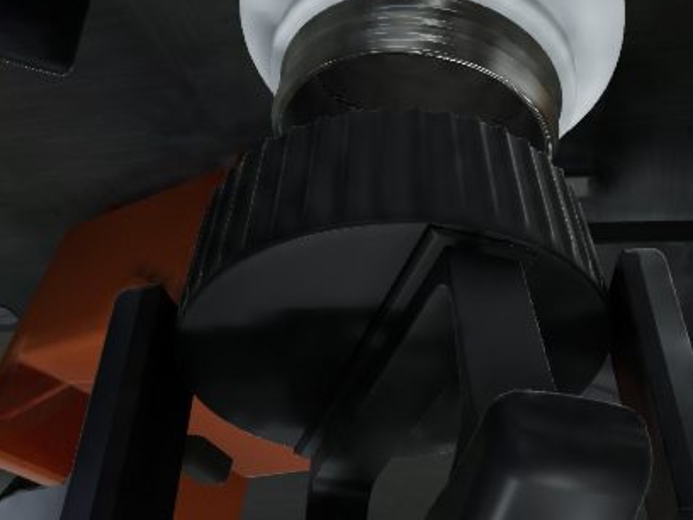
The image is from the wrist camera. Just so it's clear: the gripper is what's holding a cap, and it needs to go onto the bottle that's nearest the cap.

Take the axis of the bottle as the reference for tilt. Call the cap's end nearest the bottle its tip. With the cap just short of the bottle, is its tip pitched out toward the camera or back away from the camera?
Back away from the camera
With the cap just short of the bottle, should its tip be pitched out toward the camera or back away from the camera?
Out toward the camera
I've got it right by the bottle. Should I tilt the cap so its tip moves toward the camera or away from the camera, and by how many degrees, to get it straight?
Tip toward the camera, 8°
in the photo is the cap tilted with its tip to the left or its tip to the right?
left
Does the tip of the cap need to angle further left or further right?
Further right
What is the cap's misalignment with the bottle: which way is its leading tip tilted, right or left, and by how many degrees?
Left, 7 degrees
